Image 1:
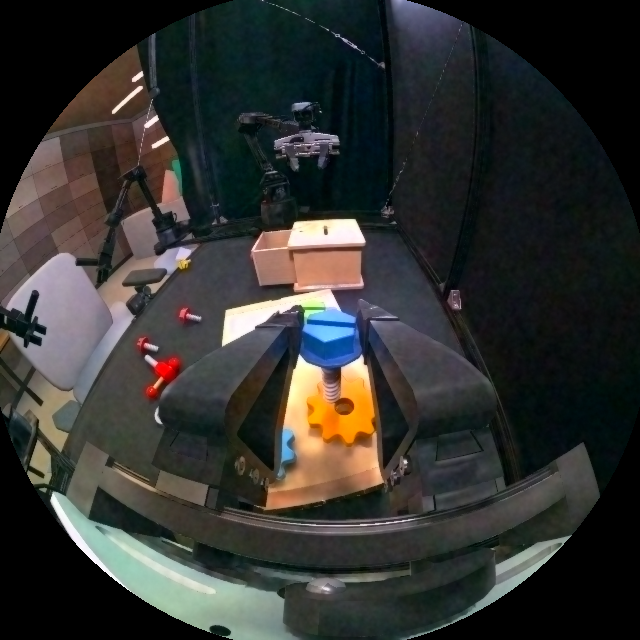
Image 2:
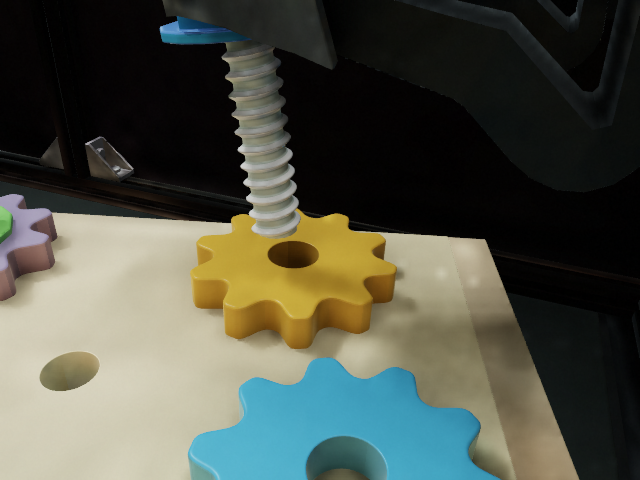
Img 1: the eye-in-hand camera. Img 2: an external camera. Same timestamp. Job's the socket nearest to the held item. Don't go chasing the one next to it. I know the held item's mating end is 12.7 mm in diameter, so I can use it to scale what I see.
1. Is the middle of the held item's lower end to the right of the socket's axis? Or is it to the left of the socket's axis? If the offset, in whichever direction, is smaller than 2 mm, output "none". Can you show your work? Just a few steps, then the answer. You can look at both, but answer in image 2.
Lower end at (274, 231), socket at (293, 253)
Gap along the axis ≈ 11.0 mm
Pushed straight in, it lands at (274, 268)
Its miss has a component of 18.7 px to the left
Scale that way ≈ 3.88 px/mm
Offset = 18.7 / 3.88 = 4.8 mm
So: left

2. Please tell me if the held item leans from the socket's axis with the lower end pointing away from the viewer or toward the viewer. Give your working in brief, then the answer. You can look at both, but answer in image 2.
If it were straight, the held item would be seen about 60° from end-on
It's seen about 63° from end-on
Its back end leans 63 - 60 = 3° away from the viewer, so its lower end points toward the viewer
So: toward

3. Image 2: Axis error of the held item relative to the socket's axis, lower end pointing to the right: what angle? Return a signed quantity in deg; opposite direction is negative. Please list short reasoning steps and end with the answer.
Lower end at (274, 231)
30 mm back along its center line: (255, 108)
If it were straight, that would be at (273, 110)
The difference has a component of 18.3 px to the left
At about 4.65 px/mm, that's 18.3 / 4.65 = 3.9 mm
Its back end leans asin(3.9 / 30) = 7° that way, so its lower end points to the right
So: 7

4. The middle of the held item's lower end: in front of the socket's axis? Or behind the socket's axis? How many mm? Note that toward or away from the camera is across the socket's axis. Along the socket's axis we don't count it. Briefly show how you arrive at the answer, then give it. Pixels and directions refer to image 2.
Image 2: lower end at (274, 231), socket at (293, 253)
Image 1: lower end at (331, 396), socket at (344, 406)
Let g be the gap along the axis, d the offset away from image 2's camera, and s the offset to the right in image 2
s ≈ -4.8 mm
In image 2 it looks 5.4 mm out along the axis: 0.84 g + 0.54 d + 0.01 s = 5.4
In image 1 it looks -8.4 mm across the axis (right is positive): 0.89 d + 0.45 s = -8.4
Solving: g = 11.0 mm, d = -7.0 mm
So: 7.0 mm in front

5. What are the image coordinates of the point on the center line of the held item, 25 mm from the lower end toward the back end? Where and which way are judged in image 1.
(331, 371)

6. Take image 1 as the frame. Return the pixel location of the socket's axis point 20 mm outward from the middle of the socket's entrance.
(345, 392)

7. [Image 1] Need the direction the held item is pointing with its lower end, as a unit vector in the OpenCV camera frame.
[0.05, 0.82, 0.57]

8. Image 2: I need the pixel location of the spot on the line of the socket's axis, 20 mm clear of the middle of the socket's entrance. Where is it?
(294, 185)

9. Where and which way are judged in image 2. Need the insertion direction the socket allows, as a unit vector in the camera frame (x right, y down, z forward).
[-0.04, 0.86, 0.51]

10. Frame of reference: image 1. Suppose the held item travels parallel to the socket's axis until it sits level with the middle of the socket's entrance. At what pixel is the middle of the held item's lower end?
(332, 404)

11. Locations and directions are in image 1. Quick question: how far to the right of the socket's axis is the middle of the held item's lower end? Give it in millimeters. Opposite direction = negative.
-8.3

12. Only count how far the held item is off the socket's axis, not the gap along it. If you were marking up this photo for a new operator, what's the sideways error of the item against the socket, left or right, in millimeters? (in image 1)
Left, 8.3 mm
